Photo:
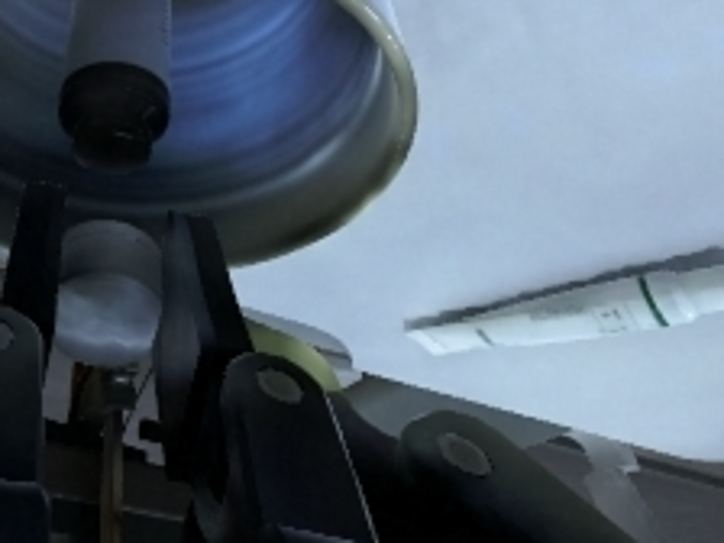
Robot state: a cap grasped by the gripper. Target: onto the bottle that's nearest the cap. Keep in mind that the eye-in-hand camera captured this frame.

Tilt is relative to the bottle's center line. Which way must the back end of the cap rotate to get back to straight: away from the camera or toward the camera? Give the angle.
Away from the camera, 21.0°
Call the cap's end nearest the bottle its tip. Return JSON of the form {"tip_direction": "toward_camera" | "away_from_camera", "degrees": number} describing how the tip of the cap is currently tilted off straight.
{"tip_direction": "away_from_camera", "degrees": 21.0}
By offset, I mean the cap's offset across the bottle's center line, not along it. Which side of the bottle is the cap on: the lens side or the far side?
the far side
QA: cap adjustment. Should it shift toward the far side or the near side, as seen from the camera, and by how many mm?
Near side, 1.7 mm
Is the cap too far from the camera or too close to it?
Too far from the camera, by 1.7 mm.
